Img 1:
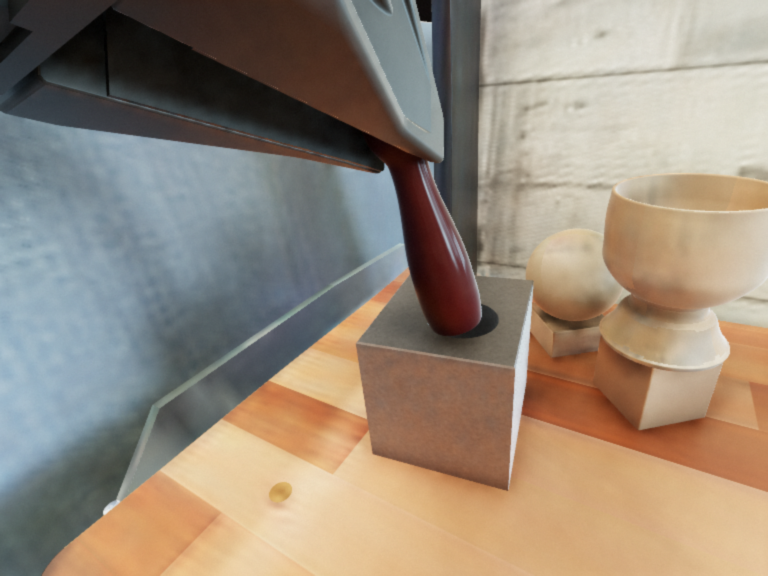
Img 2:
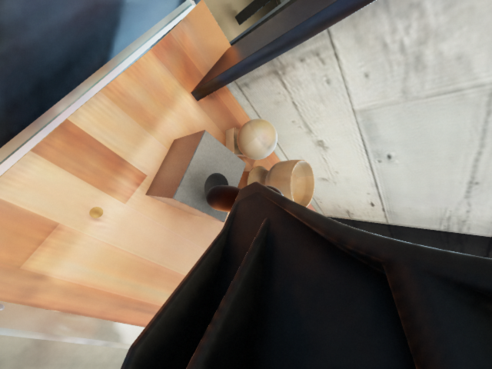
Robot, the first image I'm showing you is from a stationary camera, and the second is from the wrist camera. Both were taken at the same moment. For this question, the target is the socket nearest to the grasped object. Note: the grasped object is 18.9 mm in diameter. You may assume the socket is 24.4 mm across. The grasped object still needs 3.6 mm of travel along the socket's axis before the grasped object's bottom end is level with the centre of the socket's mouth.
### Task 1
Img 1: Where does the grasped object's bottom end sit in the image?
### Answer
(456, 321)

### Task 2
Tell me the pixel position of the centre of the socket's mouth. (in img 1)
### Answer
(462, 318)

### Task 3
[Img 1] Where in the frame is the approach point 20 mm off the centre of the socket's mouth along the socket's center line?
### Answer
(461, 265)

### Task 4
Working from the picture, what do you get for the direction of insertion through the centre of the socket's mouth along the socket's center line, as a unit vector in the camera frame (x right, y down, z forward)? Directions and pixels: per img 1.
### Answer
[0.10, 0.89, 0.45]

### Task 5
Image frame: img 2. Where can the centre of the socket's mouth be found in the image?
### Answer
(217, 187)

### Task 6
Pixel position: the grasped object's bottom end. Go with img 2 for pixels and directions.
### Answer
(216, 197)

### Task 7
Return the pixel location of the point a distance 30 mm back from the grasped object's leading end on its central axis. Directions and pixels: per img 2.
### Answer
(234, 199)

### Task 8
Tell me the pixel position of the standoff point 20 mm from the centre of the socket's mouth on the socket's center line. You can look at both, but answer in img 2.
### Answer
(233, 188)

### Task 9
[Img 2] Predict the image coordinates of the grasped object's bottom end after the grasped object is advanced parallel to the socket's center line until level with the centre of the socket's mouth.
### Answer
(213, 197)

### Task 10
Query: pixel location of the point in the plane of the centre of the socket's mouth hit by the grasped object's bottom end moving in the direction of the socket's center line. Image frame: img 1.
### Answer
(456, 330)

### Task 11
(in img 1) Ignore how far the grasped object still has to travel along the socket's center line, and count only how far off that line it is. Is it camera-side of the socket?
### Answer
Yes.

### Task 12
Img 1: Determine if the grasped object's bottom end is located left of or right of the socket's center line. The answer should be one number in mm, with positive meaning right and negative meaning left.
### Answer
-2.1

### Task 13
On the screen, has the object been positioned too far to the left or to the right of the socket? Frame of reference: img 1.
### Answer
It has been positioned too far to the left.

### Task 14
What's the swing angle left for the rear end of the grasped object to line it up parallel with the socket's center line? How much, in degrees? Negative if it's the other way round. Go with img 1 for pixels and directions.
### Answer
-13.2

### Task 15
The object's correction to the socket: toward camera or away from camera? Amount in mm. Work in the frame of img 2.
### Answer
Away from camera, 3.1 mm.

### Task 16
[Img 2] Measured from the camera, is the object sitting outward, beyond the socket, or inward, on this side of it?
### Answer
Inward
